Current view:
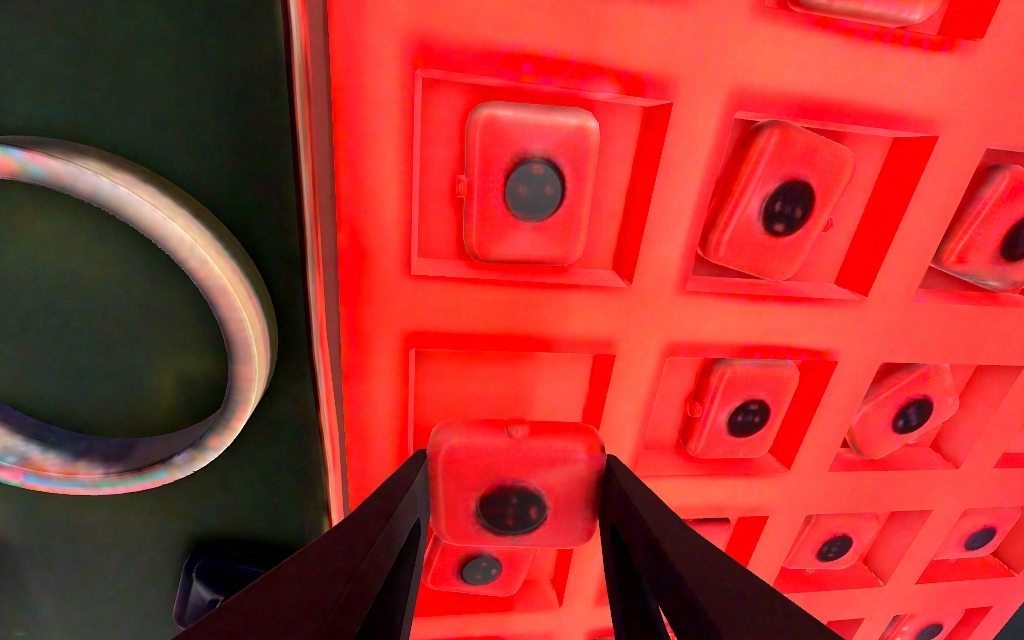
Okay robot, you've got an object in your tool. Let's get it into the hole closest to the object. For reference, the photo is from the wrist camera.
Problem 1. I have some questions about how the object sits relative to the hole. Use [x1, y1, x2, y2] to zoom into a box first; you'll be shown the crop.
[330, 170, 800, 640]
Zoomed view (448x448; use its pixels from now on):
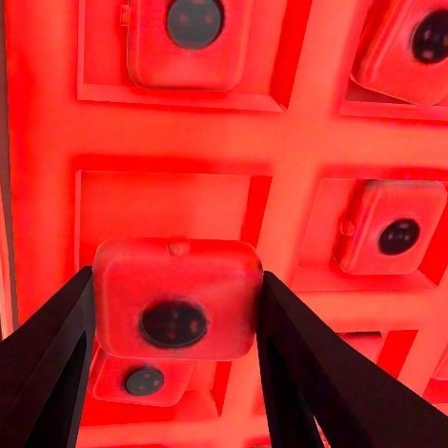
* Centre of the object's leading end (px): (176, 289)
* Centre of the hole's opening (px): (170, 237)
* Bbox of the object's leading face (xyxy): [94, 232, 263, 339]
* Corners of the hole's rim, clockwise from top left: (75, 169), (273, 175), (246, 292), (73, 295)
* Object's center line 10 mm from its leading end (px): (176, 319)
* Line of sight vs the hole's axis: 37.4°
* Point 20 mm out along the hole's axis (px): (179, 279)
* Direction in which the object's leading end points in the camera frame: [0.02, -0.41, 0.91]
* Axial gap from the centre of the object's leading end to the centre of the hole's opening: 29.2 mm
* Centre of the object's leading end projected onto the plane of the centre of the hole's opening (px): (163, 224)
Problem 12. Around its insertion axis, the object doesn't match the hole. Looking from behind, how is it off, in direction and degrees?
Counter-clockwise by 4.6°
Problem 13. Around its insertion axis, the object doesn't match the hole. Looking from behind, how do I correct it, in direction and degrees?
Clockwise by 4.6°
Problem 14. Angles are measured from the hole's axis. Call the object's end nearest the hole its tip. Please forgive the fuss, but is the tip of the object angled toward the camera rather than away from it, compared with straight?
No
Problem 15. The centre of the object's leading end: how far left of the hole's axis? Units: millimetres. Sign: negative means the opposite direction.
1.3
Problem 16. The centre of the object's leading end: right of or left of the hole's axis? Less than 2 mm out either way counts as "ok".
ok
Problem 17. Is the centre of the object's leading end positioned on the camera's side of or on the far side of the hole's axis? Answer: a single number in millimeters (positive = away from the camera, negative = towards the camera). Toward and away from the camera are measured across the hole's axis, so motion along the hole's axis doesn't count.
-5.5
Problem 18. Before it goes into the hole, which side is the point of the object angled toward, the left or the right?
It's angled toward the right.
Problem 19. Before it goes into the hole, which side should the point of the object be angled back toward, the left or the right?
It should be angled back toward the left.
